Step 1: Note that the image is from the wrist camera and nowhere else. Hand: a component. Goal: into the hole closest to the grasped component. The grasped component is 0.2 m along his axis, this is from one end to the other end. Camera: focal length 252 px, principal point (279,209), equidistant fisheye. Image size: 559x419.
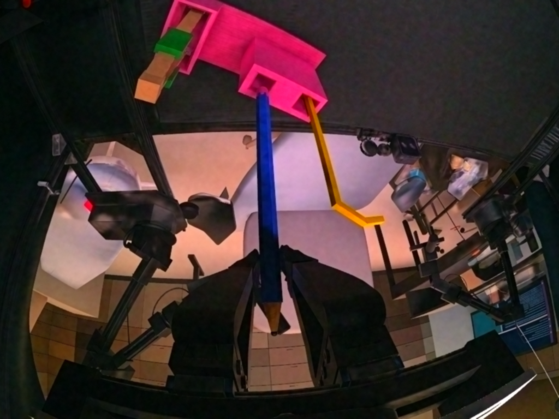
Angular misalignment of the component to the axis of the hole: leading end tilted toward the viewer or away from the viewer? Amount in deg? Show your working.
If it were straight, the component would be seen about 30° from end-on
It's seen about 34° from end-on
Its back end leans 34 - 30 = 4° away from the viewer, so its leading end points toward the viewer
Answer: 4° toward
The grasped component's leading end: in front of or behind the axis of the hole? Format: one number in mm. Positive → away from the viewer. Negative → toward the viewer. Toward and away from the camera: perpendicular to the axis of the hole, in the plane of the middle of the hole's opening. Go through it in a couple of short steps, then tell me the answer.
Leading end at (262,90), hole at (261,84)
Gap along the axis ≈ 7.8 mm
Pushed straight in, it lands at (262,86)
Its miss has a component of 1.7 px away from the viewer
Scale that way ≈ 0.89 px/mm
Offset = 1.7 / 0.89 = 1.9 mm
Answer: 1.9
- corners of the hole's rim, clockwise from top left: (257,72), (276,81), (265,96), (247,88)
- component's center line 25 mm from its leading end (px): (262,106)
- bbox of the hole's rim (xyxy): [247, 72, 276, 96]
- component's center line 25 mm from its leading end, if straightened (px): (262,104)
